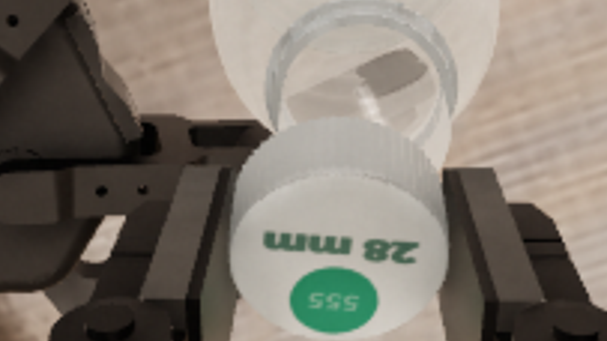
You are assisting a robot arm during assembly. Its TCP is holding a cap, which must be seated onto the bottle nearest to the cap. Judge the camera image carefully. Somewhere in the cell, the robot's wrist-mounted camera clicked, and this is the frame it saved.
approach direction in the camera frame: [0.00, -0.43, 0.91]
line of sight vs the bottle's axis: 26.1°
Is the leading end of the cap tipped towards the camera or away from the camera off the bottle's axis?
towards
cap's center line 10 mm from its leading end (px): (339, 247)
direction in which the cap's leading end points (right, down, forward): [0.00, -0.53, 0.85]
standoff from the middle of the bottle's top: 7.4 mm
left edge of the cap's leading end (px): (233, 208)
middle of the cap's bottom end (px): (338, 204)
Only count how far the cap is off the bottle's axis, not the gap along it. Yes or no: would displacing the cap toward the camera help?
Yes
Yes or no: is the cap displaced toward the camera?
No
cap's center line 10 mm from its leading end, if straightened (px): (338, 241)
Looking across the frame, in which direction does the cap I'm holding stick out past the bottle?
To the left.
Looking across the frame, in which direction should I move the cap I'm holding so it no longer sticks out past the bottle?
To the right.
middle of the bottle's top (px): (364, 134)
